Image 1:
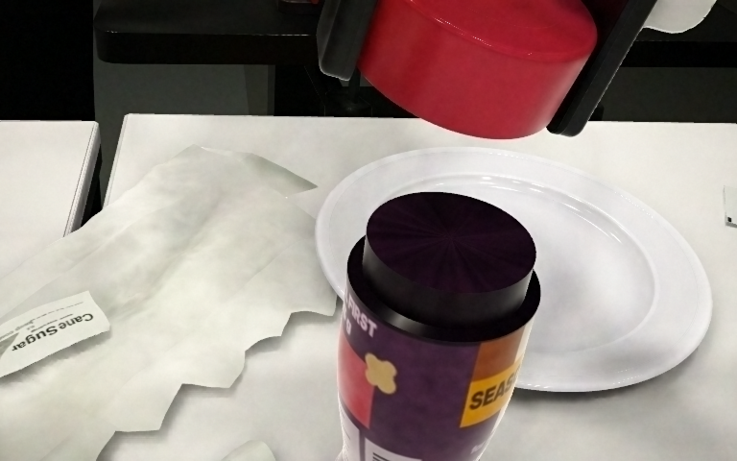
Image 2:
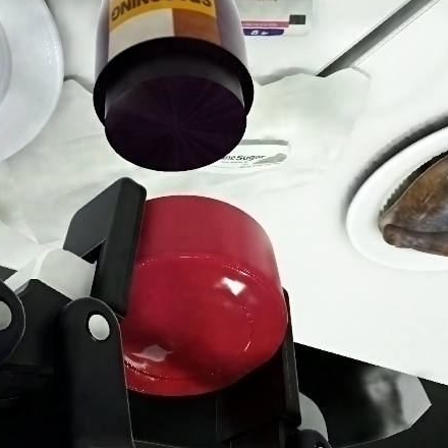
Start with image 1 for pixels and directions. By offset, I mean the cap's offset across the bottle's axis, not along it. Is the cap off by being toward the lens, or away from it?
Away from the lens, 6 mm.
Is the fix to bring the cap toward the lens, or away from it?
Toward the lens, 6 mm.
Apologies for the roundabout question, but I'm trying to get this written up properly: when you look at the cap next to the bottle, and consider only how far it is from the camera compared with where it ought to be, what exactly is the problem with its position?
It's too far from the camera
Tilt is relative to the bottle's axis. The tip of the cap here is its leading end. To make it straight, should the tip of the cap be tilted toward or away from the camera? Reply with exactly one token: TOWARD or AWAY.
TOWARD
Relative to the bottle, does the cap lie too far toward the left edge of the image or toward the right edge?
It lies too far toward the left edge.
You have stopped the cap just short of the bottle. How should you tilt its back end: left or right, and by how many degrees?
Left, 14°
